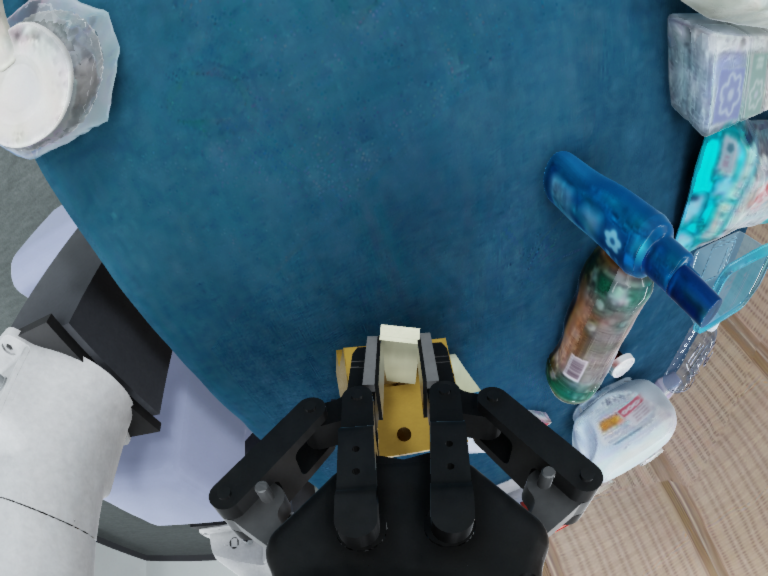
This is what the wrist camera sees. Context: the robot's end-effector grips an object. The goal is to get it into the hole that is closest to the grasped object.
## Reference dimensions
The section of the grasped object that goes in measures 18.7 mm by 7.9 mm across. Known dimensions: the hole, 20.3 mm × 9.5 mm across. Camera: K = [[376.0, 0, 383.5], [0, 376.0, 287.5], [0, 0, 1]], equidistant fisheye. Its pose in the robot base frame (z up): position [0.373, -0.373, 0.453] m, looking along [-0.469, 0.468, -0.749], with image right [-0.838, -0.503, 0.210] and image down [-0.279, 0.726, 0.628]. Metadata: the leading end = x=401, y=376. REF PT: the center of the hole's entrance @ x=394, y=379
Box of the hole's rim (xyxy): [378, 370, 410, 387]
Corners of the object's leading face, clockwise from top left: x=388, y=369, x=416, y=372, x=415, y=384, x=386, y=380
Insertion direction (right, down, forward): [-0.16, 0.47, 0.87]
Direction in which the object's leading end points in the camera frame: [0.06, 0.48, 0.87]
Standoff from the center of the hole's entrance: 5.4 mm
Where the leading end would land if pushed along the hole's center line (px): x=400, y=378
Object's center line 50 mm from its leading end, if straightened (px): x=421, y=352
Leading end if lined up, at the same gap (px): x=396, y=377
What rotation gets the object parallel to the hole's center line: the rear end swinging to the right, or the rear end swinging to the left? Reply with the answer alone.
Right
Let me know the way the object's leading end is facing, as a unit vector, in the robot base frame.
[-0.59, 0.73, -0.34]
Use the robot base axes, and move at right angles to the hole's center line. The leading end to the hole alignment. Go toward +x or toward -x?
+x
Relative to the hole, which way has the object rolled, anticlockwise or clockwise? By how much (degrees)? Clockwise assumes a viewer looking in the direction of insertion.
Clockwise, 17°
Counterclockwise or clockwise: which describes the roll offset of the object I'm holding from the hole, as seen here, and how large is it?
Clockwise, 17°.
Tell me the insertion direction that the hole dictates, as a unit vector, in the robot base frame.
[-0.40, 0.83, -0.39]
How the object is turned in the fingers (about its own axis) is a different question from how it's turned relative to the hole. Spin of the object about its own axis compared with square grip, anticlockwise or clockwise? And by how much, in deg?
Clockwise, 10°
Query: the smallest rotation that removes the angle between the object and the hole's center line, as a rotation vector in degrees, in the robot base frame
[0, -5, -11]
